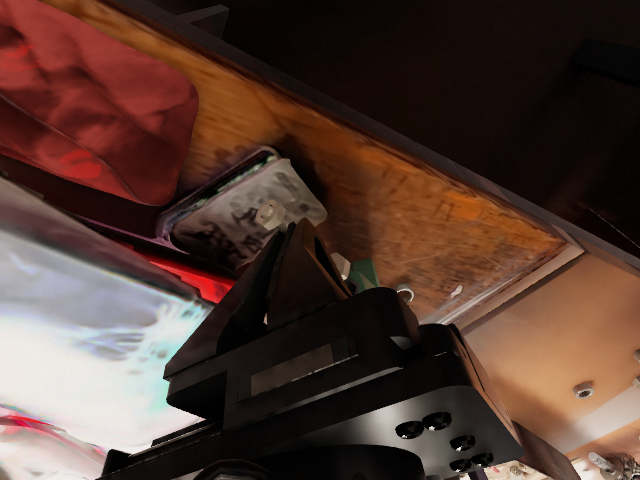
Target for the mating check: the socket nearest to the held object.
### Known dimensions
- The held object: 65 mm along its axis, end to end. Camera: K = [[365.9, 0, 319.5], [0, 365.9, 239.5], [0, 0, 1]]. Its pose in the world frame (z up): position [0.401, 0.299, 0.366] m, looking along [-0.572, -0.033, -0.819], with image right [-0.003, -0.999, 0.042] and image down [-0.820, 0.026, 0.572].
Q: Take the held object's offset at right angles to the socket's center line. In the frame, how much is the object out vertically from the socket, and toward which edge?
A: 6 mm, toward the top edge
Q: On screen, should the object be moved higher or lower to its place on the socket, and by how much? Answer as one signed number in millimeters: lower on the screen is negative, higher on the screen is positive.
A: -6 mm
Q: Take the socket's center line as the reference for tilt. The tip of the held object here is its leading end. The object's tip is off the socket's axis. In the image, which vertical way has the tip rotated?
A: Down
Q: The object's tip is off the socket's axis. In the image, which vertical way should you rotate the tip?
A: Up
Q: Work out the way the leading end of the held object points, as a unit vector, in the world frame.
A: [-0.79, -0.51, -0.34]
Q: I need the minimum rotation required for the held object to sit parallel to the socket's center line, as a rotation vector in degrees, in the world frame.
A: [4, -4, -2]
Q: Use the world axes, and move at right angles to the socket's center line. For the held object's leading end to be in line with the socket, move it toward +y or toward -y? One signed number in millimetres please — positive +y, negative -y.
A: +6
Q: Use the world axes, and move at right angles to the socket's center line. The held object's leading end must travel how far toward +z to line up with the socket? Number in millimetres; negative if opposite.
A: +3
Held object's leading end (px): (337, 270)
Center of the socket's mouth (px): (342, 292)
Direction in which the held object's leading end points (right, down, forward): [0.49, 0.44, 0.75]
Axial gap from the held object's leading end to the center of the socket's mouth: 22 mm
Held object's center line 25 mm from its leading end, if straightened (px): (317, 254)
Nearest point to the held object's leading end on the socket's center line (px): (327, 281)
